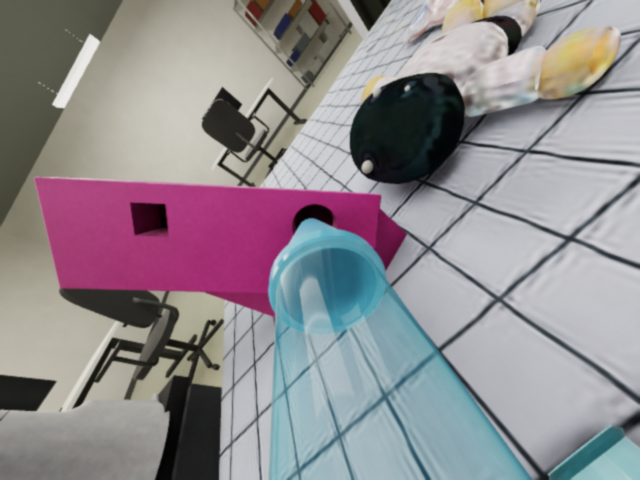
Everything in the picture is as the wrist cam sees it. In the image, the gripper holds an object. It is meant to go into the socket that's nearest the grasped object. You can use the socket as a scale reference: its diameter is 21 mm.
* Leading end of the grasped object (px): [310, 229]
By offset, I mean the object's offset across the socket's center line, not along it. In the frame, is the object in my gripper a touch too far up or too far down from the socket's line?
down
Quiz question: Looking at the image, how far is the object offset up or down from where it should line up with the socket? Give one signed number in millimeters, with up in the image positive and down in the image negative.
-0.9 mm
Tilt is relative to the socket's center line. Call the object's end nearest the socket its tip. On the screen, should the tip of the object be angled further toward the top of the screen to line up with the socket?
No
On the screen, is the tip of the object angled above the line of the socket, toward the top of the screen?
Yes
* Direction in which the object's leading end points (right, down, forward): [-0.15, -0.41, 0.90]
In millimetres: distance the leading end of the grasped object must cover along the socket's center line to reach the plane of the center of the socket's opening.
Hard to tell from nearly end-on: probably 0 to 9 mm. A look from the side would settle it.
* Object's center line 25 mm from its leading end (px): [318, 255]
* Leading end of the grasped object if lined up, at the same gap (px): [314, 227]
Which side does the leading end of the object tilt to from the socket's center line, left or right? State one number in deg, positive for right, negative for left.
-5.9
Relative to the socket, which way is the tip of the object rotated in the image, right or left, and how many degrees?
Left, 5.9 degrees
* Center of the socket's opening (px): [314, 227]
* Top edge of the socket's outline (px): [314, 204]
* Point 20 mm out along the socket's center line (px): [316, 236]
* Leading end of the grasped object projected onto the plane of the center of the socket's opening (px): [310, 228]
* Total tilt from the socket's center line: 12.3°
